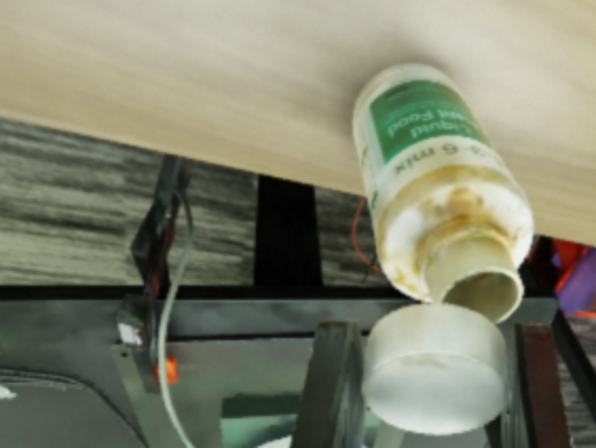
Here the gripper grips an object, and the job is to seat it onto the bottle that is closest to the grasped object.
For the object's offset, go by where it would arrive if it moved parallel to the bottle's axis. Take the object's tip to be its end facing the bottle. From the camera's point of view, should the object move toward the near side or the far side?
Toward the far side.
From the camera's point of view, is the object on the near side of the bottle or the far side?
The near side.
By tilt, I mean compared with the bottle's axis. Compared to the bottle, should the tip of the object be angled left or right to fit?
Left.
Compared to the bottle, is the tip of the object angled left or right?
Right.
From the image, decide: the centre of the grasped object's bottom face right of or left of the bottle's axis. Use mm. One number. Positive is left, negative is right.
12
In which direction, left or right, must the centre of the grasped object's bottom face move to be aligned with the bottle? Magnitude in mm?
right, 12 mm
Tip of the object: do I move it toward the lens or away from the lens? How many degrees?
Toward the lens, 5°
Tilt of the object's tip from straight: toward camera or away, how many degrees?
Away, 5°
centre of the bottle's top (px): [480, 302]
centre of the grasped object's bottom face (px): [436, 349]
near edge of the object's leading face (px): [417, 302]
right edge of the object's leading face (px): [505, 339]
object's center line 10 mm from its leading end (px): [434, 393]
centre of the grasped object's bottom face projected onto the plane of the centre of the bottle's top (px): [418, 289]
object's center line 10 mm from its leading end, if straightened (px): [448, 392]
